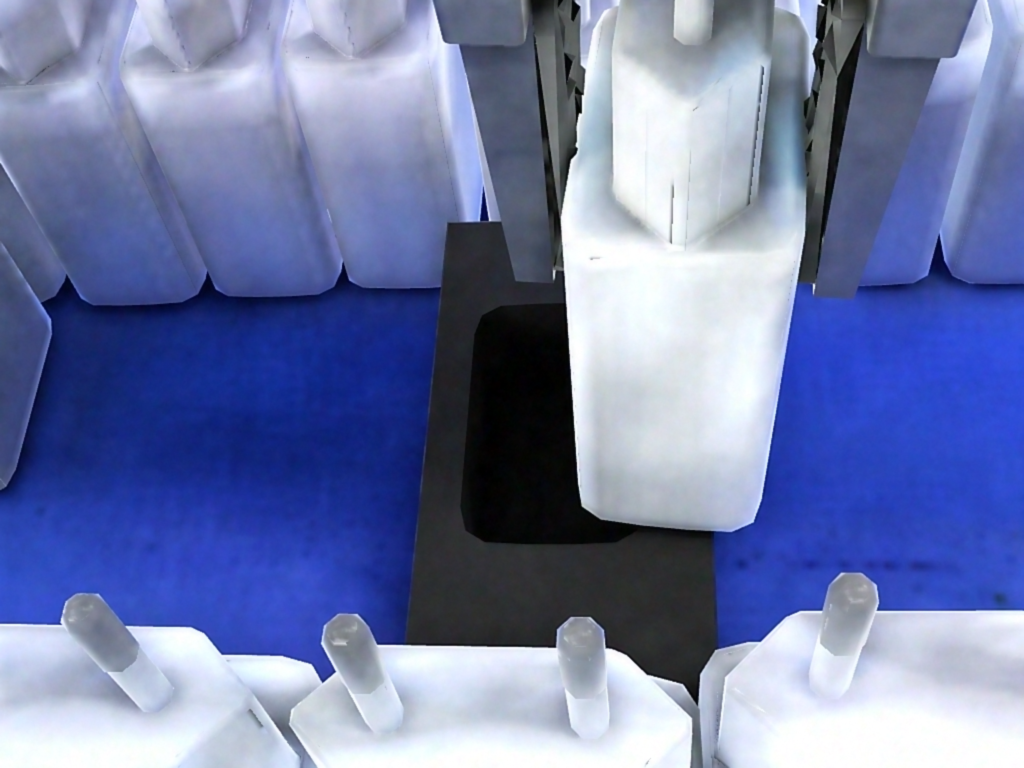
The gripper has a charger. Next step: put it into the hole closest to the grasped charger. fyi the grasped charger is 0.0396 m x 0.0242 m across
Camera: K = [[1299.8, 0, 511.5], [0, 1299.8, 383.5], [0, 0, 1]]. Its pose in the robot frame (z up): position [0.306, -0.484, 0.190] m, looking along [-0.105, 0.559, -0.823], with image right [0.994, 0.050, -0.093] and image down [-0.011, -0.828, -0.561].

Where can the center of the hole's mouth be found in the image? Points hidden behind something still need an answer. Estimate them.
(554, 416)
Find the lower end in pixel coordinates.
(676, 406)
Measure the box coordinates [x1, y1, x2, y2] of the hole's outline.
[457, 301, 644, 544]
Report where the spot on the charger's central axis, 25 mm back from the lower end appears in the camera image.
(682, 293)
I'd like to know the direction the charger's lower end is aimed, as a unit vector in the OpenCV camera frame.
[0.07, 0.57, 0.82]
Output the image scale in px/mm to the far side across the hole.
6.0
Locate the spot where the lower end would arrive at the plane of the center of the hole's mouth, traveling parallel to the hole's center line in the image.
(676, 410)
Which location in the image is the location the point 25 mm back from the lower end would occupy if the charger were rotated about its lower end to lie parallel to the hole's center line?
(679, 296)
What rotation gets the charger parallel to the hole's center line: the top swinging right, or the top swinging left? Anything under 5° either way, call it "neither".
neither
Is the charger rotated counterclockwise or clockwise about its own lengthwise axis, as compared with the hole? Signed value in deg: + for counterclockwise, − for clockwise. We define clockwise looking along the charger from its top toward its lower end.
-6
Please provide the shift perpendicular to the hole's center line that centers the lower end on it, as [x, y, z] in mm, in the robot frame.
[-17.1, -0.9, 0.0]
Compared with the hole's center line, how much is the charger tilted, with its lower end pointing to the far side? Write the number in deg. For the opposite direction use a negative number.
-1
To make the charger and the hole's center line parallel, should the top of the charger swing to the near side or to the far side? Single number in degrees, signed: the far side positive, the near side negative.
-1
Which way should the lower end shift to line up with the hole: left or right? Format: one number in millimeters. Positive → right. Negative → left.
-17.1
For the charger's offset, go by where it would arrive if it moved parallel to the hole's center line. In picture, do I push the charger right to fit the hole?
No
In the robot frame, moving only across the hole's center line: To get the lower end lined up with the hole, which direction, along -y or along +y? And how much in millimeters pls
-y, 0.9 mm
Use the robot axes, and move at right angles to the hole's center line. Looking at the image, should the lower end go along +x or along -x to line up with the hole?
-x
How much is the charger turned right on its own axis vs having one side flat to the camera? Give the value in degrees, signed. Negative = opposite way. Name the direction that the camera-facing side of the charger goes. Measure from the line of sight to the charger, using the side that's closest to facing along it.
-2
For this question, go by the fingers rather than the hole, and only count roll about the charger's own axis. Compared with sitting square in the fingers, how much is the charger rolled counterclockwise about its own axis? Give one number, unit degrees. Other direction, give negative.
-1
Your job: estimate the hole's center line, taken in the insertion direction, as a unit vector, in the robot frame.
[0.00, 0.00, -1.00]
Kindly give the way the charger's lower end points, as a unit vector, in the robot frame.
[-0.02, -0.02, -1.00]
